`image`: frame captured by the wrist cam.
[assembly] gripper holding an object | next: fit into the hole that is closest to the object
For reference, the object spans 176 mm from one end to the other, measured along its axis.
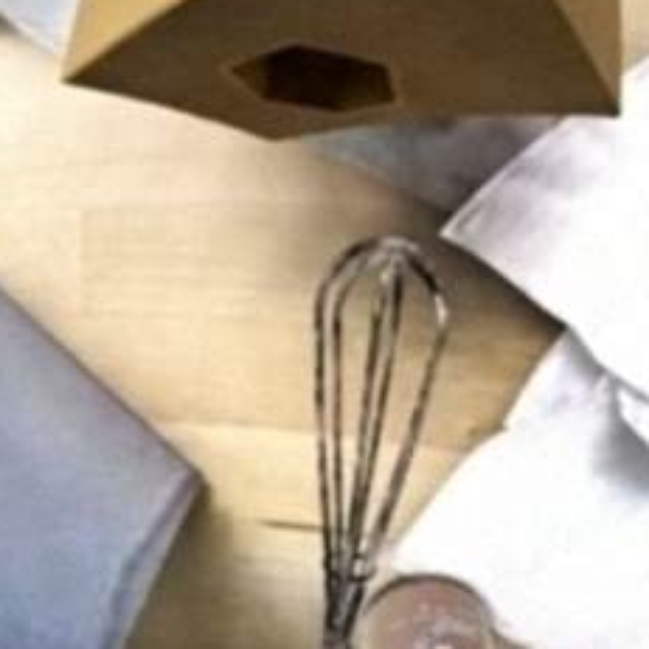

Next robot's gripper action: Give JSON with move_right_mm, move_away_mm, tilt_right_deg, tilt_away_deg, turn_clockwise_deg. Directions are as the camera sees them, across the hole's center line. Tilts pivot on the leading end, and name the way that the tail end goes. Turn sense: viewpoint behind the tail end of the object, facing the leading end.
{"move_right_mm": -12.4, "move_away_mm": 0.2, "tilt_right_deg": -1, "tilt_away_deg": -6, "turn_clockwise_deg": 0}

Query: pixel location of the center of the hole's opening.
[316, 82]

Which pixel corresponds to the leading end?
[395, 237]

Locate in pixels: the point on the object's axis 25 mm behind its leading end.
[370, 419]

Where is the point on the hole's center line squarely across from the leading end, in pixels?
[298, 225]

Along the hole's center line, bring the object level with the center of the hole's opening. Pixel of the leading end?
[412, 93]

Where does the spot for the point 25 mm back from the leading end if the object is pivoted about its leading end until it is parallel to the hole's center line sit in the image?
[369, 423]

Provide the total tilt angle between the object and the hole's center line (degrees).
6
